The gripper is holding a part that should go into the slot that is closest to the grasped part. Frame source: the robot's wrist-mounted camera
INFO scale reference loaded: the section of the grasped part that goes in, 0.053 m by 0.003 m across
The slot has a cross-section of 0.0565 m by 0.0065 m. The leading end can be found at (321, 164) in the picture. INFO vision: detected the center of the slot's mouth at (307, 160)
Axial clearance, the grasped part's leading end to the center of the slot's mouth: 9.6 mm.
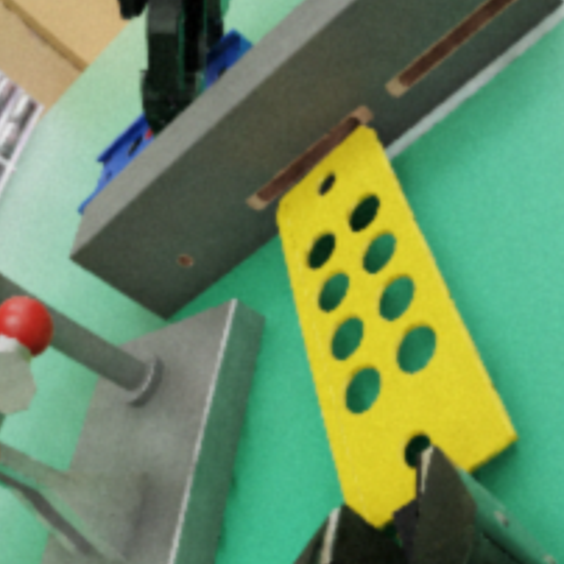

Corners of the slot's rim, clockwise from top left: (254, 195), (352, 114), (363, 123), (266, 203)
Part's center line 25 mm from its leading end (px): (333, 202)
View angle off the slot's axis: 35.9 degrees
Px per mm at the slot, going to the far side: 2.0
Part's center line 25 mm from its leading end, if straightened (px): (324, 204)
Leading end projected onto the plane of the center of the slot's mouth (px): (319, 150)
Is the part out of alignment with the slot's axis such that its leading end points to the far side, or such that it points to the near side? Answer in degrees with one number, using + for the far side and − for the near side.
+1.2
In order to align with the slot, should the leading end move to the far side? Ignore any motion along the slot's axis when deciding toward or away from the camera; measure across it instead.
Yes
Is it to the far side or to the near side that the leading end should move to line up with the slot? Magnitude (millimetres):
Far side, 4.7 mm
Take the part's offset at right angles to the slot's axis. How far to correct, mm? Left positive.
5.2 mm
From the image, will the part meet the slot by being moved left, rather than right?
Yes
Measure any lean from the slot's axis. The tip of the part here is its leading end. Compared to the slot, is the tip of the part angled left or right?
Left.
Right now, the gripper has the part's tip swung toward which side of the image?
Left
